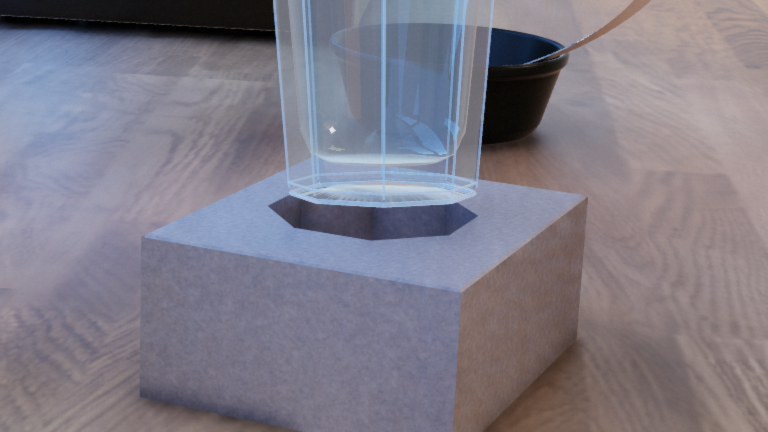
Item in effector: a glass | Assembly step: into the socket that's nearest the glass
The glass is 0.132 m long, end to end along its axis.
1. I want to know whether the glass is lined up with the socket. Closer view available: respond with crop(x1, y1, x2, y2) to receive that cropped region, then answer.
crop(150, 0, 580, 430)
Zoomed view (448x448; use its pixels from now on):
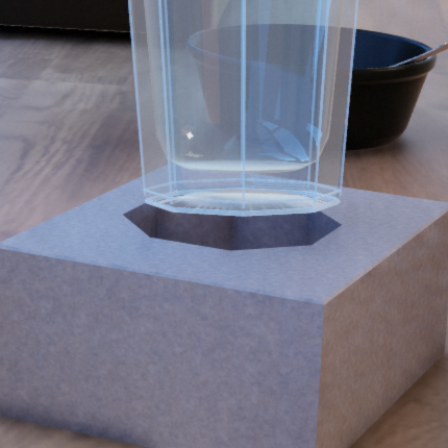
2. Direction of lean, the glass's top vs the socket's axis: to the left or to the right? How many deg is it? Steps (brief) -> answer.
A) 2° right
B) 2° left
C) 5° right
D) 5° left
Lower end at (242, 204)
50 mm back along its center line: (243, 46)
If it were straight, that would be at (250, 48)
The difference has a component of 6.8 px to the left
At about 3.21 px/mm, that's 6.8 / 3.21 = 2.1 mm
Its top leans asin(2.1 / 50) = 2° that way, so its lower end points to the right
=> B
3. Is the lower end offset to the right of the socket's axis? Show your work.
Lower end at (242, 204), socket at (232, 219)
Gap along the axis ≈ 4.1 mm
Pushed straight in, it lands at (241, 217)
Its miss has a component of 9.5 px to the right
Scale that way ≈ 3.16 px/mm
Offset = 9.5 / 3.16 = 3.0 mm
=> yes
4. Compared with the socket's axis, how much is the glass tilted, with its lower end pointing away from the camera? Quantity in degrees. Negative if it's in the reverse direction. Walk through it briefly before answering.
If it were straight, the glass would be seen about 75° from end-on
It's seen about 82° from end-on
Its top leans 82 - 75 = 7° further from the camera, so its lower end points nearer to the camera
=> -7
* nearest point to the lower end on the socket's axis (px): (232, 207)
